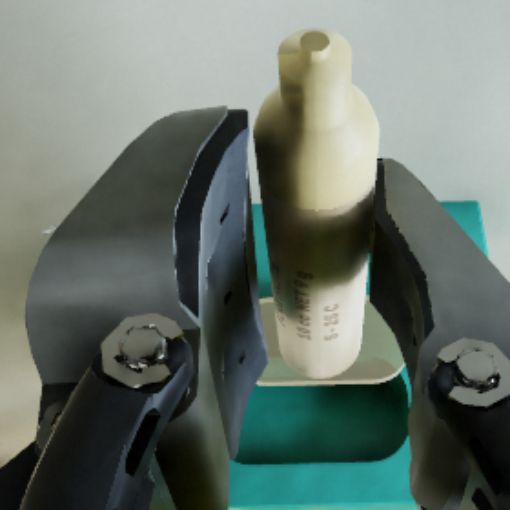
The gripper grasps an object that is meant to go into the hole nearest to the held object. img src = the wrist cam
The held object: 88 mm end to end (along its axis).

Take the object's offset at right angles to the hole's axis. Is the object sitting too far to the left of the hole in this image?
No

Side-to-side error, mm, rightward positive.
2 mm

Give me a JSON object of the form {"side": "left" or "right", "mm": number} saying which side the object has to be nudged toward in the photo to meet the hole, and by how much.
{"side": "left", "mm": 2}

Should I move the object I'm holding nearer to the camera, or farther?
I should move it nearer.

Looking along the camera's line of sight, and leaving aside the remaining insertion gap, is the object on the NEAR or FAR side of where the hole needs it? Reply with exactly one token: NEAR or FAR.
FAR
